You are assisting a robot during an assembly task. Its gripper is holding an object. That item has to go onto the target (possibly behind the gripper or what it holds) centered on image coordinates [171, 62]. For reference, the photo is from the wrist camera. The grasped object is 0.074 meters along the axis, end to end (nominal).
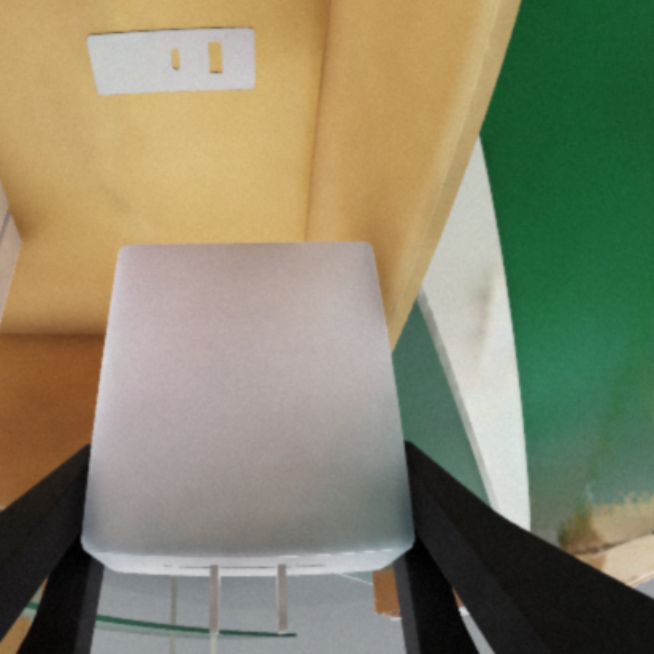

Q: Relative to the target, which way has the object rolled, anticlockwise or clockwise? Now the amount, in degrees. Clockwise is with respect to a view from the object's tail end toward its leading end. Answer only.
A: 0 degrees
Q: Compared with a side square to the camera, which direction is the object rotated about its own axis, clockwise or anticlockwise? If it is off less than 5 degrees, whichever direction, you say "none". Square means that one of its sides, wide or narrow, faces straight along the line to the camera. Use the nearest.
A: none
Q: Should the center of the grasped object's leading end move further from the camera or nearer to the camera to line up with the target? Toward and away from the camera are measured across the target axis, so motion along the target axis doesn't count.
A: nearer
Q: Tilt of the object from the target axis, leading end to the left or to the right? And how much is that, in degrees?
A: 0 degrees
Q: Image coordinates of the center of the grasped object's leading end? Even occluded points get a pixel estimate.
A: (246, 278)
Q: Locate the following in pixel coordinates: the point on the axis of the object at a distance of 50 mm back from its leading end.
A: (247, 503)
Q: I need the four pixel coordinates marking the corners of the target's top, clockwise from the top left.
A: (84, 35), (255, 27), (255, 89), (97, 95)
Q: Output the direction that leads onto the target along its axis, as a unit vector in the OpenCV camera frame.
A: [0.01, -0.76, 0.65]
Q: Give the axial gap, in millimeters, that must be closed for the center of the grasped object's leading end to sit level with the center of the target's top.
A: 77 mm
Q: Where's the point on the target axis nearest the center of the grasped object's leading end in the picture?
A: (146, 263)
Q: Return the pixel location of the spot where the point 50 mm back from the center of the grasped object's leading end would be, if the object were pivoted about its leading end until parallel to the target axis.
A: (249, 503)
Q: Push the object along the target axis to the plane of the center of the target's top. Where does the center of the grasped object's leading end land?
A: (241, 75)
